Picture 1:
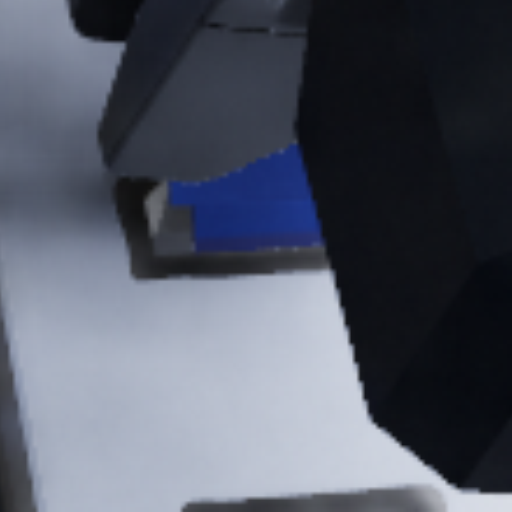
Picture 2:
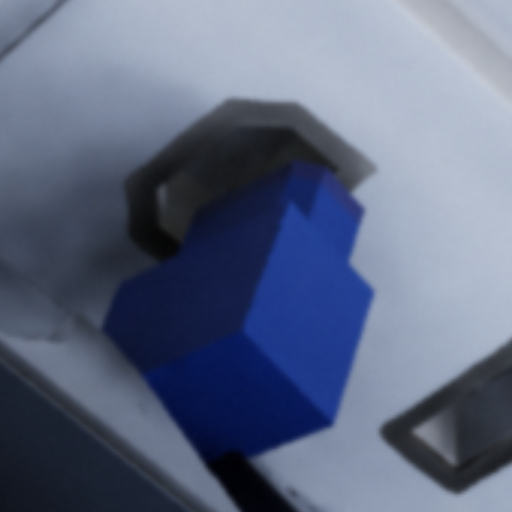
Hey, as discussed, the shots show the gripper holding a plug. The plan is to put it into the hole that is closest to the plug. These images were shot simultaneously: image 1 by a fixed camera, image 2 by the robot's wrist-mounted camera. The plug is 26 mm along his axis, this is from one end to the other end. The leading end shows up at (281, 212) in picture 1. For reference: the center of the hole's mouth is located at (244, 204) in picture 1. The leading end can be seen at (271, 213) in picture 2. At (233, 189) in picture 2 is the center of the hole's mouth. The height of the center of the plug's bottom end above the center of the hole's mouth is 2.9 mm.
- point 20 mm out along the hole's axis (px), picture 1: (281, 79)
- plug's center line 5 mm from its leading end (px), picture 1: (281, 180)
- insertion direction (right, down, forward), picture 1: [-0.18, 0.63, 0.76]
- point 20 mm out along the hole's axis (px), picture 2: (210, 326)
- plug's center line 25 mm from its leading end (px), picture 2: (202, 405)
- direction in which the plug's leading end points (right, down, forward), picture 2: [0.28, -0.61, 0.74]
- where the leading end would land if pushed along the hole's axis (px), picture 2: (274, 194)
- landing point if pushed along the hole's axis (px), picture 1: (275, 230)
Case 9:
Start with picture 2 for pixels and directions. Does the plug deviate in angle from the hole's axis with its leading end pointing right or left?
right
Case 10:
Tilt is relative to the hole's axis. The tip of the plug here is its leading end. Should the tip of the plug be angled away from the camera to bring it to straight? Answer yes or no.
yes
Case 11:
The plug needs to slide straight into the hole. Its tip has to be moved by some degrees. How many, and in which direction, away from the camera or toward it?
6 degrees, away from the camera.
